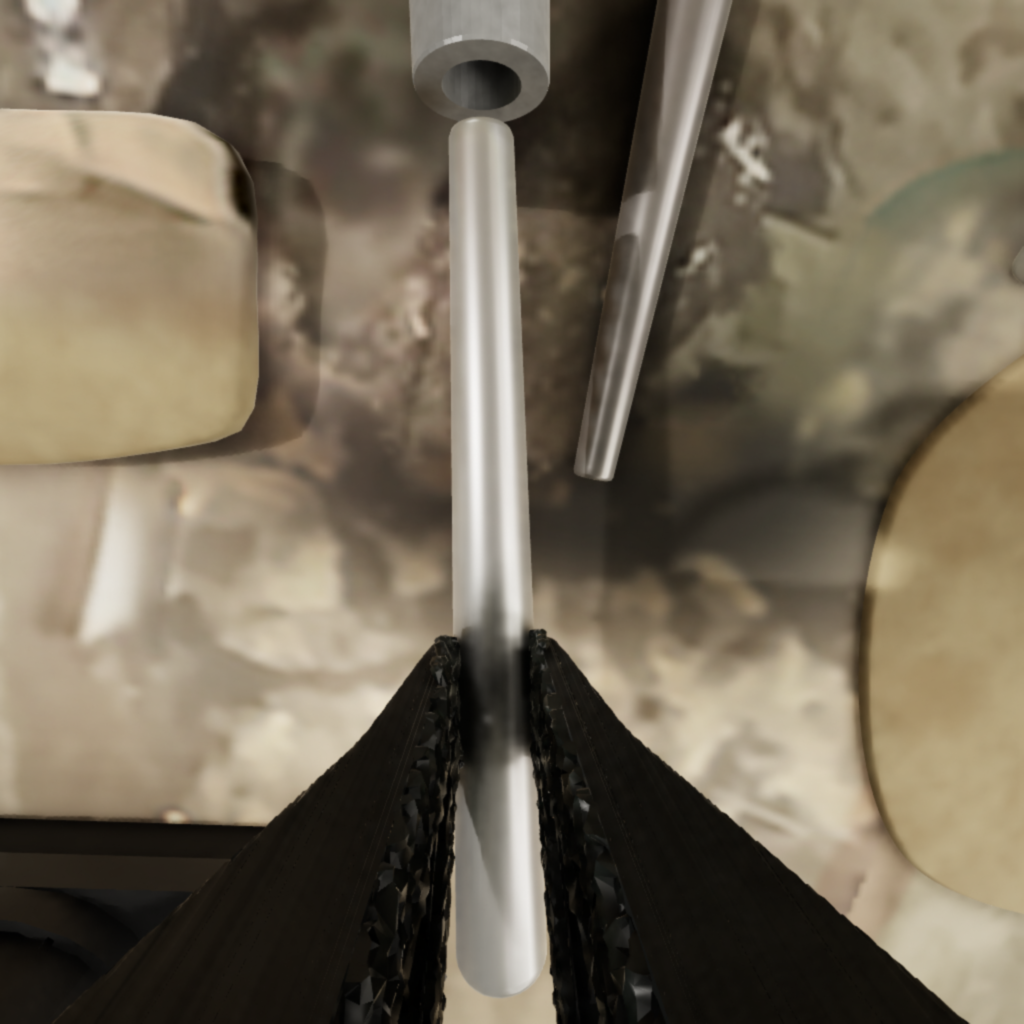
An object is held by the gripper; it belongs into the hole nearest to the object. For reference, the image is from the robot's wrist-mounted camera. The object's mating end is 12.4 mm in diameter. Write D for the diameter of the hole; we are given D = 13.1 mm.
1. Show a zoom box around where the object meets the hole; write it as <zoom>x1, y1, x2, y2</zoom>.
<zoom>260, 0, 690, 430</zoom>
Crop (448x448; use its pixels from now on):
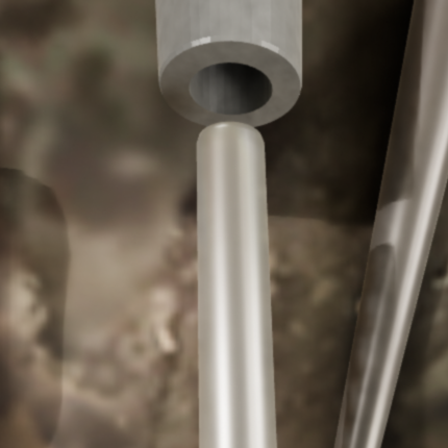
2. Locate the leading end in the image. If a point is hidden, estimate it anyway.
(230, 138)
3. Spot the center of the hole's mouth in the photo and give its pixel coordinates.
(230, 90)
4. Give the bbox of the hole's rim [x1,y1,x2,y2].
[189, 62, 272, 114]
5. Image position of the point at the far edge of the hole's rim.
(231, 114)
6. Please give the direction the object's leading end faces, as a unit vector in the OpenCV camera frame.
[-0.02, -0.99, -0.15]
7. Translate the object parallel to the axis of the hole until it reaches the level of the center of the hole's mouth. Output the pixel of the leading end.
(229, 74)
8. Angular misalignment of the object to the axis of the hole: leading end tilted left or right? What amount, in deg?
0 degrees
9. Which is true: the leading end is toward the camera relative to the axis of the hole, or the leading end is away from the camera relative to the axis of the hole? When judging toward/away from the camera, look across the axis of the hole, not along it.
toward
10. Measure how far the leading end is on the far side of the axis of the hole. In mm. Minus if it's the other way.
-3.9
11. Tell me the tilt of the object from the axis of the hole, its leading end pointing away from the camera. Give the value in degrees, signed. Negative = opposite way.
1
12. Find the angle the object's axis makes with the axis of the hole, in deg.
1 degree
